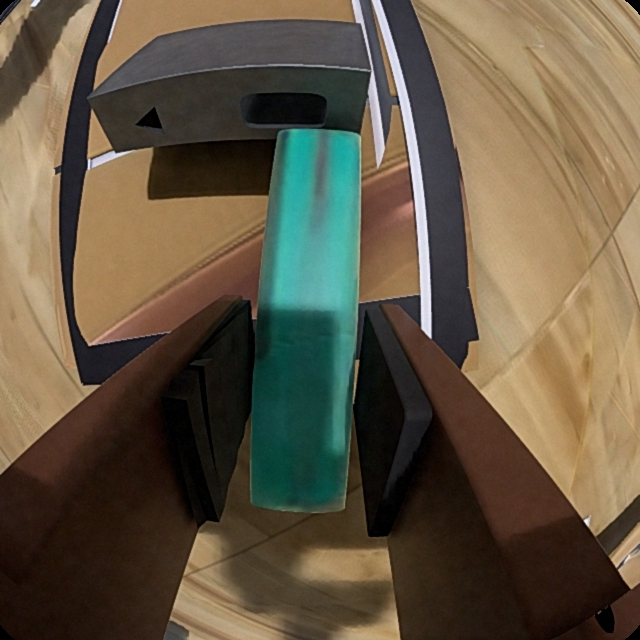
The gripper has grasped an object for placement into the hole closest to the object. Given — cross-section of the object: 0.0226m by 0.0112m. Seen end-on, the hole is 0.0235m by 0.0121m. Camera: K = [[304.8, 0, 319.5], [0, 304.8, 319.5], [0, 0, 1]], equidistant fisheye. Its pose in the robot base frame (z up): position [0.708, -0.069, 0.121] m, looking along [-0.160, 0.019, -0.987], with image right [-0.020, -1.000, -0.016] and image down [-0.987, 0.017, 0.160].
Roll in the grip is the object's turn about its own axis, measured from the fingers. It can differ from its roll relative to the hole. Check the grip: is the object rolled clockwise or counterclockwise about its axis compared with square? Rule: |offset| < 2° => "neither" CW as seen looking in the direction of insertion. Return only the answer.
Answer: neither
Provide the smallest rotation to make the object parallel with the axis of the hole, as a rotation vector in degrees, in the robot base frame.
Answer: [1, 15, 0]
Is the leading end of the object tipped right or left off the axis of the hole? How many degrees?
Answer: 2° left
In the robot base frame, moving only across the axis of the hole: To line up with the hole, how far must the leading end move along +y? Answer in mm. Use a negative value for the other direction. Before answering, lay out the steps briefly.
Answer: Move right ≈ -11.1 mm, along [-0.15, -0.98, -0.15]
Move to the far side ≈ -5.7 mm, along [-0.48, 0.20, -0.86]
y: -11.1 × -0.98 + -5.7 × 0.2 = 9.7 mm
Final answer: 9.7
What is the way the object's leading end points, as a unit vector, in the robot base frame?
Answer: [0.97, -0.07, -0.25]
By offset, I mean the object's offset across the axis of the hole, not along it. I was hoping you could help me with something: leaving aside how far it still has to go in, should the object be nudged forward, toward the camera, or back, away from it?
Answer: forward
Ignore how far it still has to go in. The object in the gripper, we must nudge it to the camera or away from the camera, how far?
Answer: To the camera, 5.7 mm.
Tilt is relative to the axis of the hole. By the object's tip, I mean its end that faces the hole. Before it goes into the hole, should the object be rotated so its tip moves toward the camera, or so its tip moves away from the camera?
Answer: It should be rotated so its tip moves away from the camera.
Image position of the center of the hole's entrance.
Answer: (283, 111)
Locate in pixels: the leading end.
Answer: (319, 137)
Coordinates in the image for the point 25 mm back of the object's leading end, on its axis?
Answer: (313, 214)
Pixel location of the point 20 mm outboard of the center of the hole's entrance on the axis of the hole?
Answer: (271, 154)
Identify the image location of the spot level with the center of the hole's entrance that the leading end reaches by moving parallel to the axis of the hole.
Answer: (319, 132)
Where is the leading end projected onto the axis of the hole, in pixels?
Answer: (282, 115)
